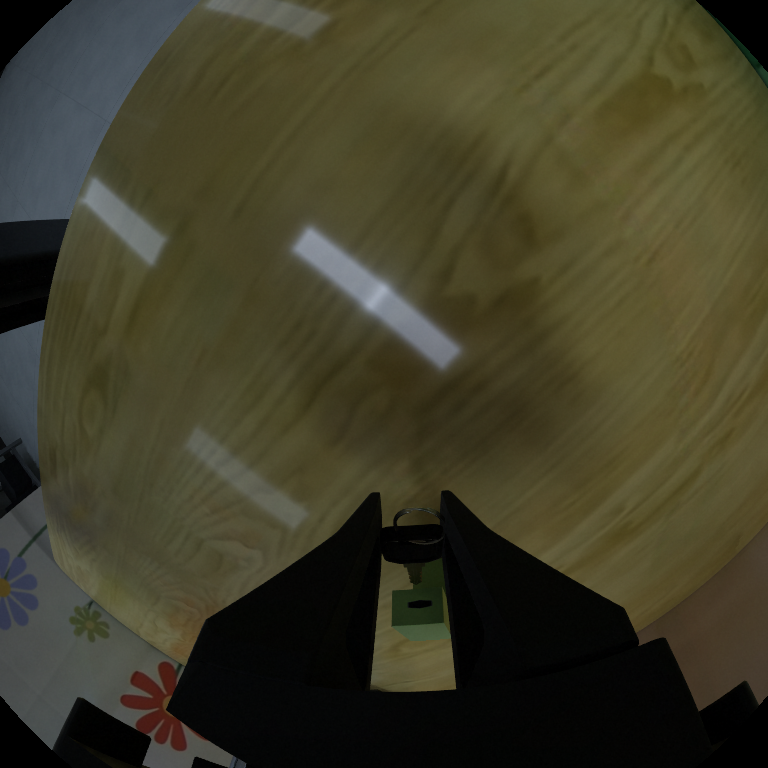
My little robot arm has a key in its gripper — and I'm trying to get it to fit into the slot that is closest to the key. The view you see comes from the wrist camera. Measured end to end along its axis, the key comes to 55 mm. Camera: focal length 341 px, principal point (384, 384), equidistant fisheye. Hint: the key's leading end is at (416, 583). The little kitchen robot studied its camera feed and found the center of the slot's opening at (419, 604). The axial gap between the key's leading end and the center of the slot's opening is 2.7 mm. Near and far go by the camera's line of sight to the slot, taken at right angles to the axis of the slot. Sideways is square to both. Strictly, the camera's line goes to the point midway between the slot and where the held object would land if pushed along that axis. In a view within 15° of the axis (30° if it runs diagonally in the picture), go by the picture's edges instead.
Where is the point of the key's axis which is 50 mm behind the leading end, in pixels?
(409, 520)
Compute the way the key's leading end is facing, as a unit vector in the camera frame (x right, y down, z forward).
[0.11, 0.83, 0.55]
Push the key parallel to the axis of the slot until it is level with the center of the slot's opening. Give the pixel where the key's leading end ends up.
(417, 585)
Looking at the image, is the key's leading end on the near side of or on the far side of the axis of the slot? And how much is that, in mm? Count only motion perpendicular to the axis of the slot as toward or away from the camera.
far side, 8.2 mm
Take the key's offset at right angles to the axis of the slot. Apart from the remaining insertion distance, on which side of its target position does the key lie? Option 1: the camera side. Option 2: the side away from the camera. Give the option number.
2
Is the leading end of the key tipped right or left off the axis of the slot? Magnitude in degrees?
left, 9 deg
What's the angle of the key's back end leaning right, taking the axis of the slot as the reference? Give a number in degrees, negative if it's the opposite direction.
9
